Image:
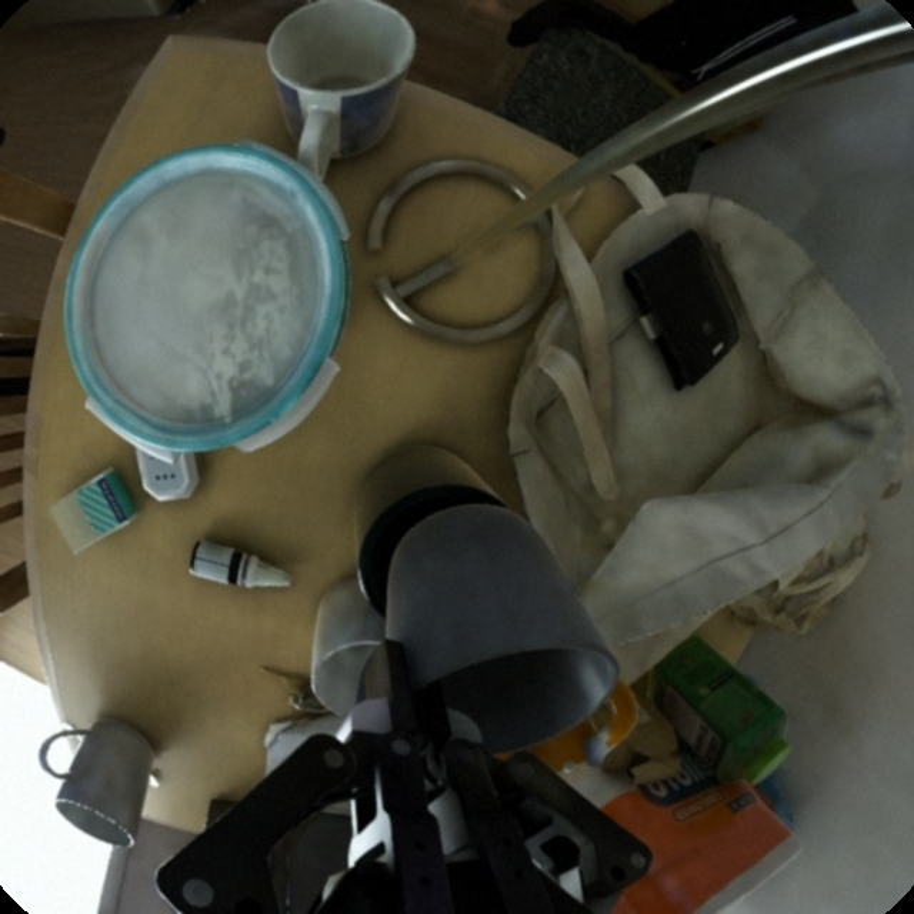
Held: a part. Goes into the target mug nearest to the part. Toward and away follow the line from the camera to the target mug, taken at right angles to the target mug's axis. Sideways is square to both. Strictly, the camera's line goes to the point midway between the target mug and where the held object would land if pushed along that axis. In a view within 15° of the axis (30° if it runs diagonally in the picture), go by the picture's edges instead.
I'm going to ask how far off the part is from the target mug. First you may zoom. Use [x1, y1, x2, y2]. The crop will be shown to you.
[200, 340, 690, 830]
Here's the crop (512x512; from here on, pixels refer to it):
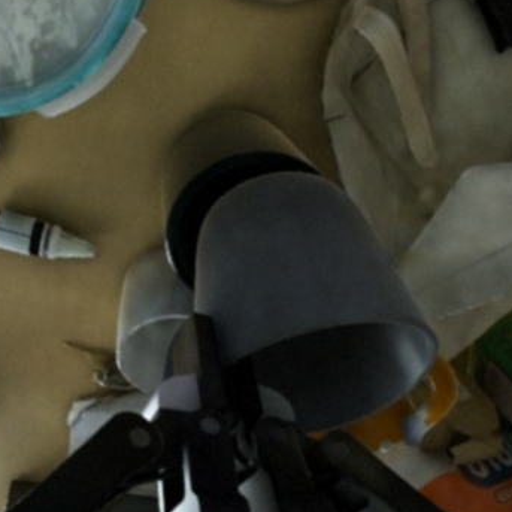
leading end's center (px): (278,234)
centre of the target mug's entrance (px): (256,238)
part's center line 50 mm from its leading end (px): (302,317)
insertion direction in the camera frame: [-0.24, -0.25, 0.94]
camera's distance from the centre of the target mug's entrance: 23.9 cm
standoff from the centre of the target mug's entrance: 20 mm
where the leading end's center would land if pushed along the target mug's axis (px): (268,216)

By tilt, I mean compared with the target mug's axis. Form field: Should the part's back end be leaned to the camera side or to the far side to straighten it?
The back end should be leaned 11° to the camera side.

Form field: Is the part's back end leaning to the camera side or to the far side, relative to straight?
The back end leans 11° to the far side.

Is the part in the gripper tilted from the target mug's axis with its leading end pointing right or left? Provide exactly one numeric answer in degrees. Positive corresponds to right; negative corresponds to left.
9

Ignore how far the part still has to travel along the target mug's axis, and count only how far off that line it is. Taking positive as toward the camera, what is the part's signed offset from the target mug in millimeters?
+9 mm
